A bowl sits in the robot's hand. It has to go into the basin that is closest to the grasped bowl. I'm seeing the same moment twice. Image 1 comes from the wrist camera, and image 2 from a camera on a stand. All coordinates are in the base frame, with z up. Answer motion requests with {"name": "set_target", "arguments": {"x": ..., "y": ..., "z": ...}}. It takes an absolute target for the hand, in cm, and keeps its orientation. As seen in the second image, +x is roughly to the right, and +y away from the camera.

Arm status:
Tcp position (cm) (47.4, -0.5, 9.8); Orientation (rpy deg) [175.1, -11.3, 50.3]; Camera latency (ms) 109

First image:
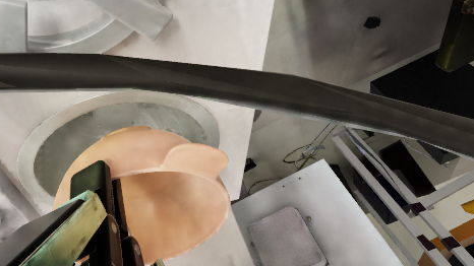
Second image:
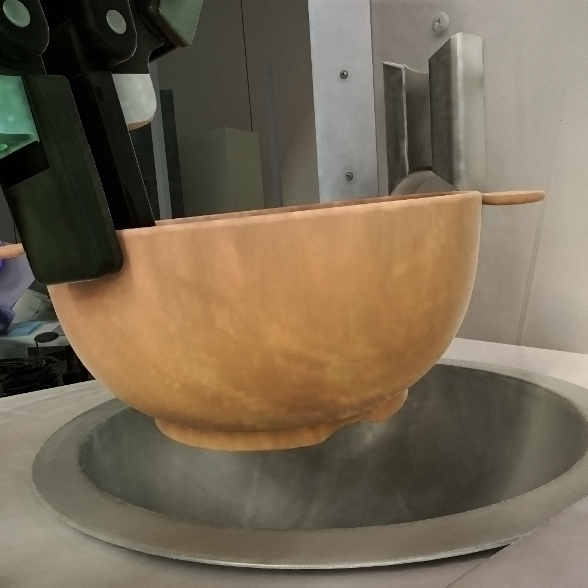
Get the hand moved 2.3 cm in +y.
{"name": "set_target", "arguments": {"x": 47.4, "y": 1.8, "z": 9.8}}
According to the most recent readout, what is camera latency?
109 ms
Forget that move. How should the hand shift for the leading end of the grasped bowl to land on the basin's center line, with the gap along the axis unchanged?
{"name": "set_target", "arguments": {"x": 48.8, "y": -0.6, "z": 9.8}}
